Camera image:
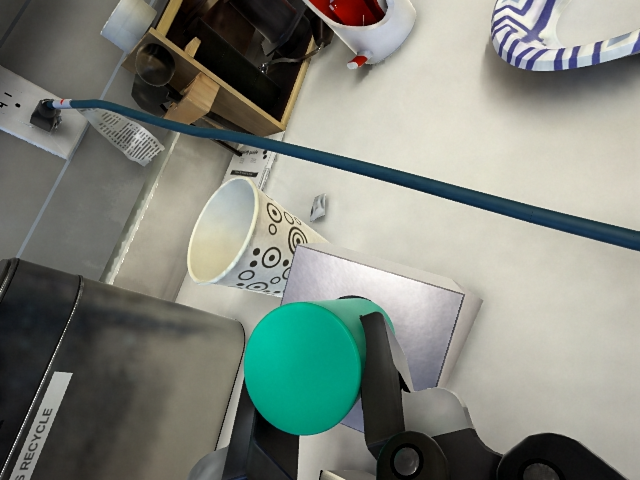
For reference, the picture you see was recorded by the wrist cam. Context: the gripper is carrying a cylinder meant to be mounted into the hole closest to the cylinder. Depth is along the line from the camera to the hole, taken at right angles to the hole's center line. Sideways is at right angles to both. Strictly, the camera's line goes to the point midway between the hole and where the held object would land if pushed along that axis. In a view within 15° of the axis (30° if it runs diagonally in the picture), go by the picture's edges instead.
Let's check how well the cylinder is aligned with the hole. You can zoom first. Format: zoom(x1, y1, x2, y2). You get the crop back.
zoom(280, 210, 530, 460)
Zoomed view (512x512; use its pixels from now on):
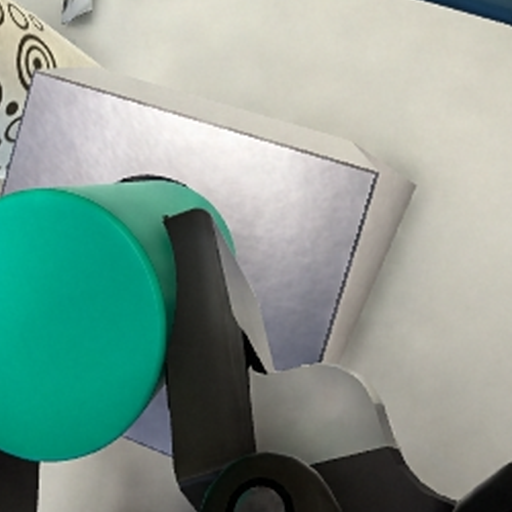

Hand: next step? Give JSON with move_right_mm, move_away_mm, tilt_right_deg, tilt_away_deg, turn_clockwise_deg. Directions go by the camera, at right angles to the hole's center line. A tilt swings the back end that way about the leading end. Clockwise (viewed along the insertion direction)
{"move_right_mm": -2.6, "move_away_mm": 5.0, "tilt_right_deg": 9, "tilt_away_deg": 4, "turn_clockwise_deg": 0}

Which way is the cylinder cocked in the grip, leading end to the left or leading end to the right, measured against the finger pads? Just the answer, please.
Right

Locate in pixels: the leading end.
(158,260)

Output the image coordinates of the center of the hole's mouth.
(149,249)

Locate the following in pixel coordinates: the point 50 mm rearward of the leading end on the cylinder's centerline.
(65,303)

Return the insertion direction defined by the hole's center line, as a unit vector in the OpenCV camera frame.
[0.25, -0.01, 0.97]

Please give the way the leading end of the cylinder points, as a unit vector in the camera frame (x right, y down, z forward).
[0.33, 0.14, 0.93]

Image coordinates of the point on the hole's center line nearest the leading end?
(133,274)

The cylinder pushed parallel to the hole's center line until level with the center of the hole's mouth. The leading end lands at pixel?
(171,237)

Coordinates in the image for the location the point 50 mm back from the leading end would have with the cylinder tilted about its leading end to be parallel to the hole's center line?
(97,364)

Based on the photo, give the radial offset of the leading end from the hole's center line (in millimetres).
5.6 mm
